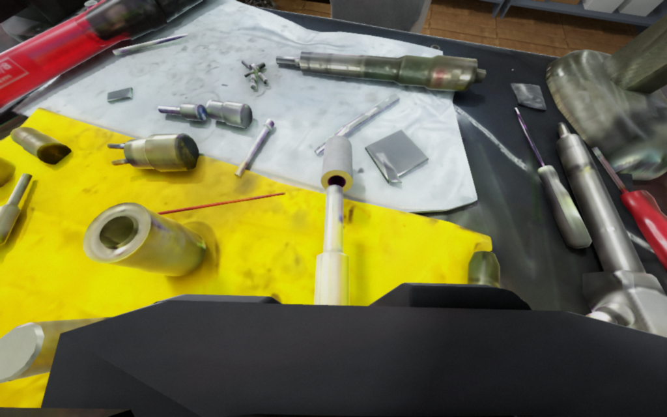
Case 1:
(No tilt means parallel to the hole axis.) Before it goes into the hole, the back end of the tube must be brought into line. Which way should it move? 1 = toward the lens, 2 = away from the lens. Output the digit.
1

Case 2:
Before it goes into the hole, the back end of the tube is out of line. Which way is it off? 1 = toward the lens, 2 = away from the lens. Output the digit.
2

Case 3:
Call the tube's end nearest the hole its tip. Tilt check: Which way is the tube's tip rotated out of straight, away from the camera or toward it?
The tip is rotated 17° toward the camera.

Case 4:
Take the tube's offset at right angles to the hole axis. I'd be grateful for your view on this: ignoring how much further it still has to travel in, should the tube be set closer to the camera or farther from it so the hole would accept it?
farther

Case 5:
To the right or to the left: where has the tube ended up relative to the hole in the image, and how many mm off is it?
To the left, 1 mm
